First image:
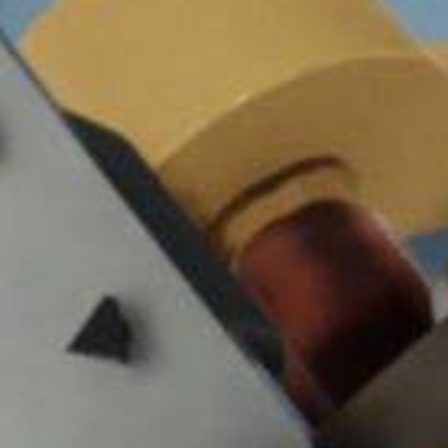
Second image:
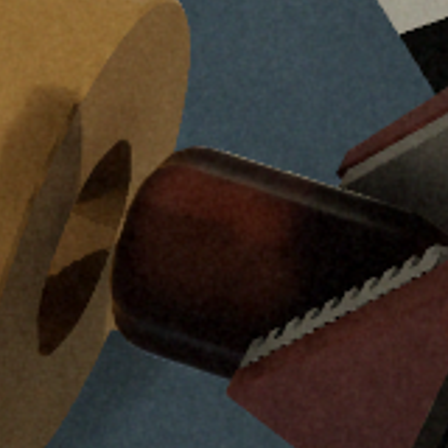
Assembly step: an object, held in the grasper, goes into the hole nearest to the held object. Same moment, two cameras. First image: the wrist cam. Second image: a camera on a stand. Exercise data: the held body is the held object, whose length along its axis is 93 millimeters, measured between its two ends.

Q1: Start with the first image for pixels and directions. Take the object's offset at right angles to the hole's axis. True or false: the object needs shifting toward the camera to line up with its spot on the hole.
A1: False
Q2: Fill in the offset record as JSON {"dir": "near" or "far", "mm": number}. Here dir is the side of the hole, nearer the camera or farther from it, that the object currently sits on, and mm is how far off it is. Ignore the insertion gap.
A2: {"dir": "near", "mm": 5.4}
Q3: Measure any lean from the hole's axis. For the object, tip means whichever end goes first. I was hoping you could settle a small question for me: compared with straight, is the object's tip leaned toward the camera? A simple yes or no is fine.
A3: No
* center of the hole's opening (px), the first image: [276, 228]
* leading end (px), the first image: [289, 248]
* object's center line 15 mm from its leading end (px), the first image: [346, 327]
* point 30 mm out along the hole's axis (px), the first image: [394, 387]
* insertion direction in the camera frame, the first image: [-0.56, -0.73, 0.39]
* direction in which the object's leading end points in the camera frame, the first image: [-0.53, -0.71, 0.46]
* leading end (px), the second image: [136, 236]
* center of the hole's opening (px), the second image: [84, 248]
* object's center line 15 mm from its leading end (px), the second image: [250, 274]
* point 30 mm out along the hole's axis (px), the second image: [308, 333]
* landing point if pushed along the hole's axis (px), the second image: [88, 218]
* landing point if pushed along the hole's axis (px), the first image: [264, 215]
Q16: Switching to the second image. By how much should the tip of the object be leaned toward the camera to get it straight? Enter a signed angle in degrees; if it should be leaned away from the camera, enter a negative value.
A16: 4°
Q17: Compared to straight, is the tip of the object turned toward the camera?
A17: No
